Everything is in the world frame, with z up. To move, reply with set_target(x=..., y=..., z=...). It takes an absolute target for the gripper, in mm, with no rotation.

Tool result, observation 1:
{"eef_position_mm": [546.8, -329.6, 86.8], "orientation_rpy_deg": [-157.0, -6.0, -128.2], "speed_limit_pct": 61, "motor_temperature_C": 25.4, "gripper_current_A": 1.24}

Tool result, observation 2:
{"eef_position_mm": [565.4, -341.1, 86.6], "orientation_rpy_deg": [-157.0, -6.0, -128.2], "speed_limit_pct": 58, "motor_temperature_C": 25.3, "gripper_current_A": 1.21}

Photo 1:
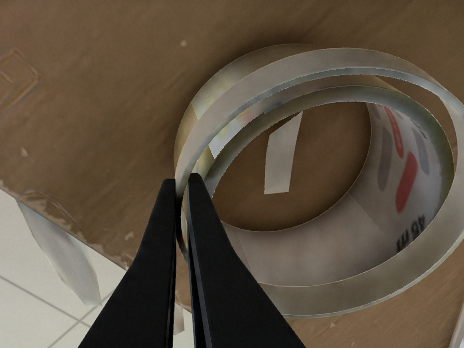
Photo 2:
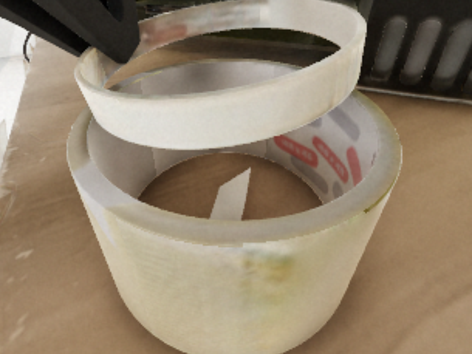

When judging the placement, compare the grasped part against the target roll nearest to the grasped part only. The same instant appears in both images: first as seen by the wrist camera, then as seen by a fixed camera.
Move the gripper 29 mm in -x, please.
set_target(x=536.4, y=-341.1, z=86.6)

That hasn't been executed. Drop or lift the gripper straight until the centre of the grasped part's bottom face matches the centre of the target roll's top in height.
set_target(x=565.4, y=-341.1, z=79.8)
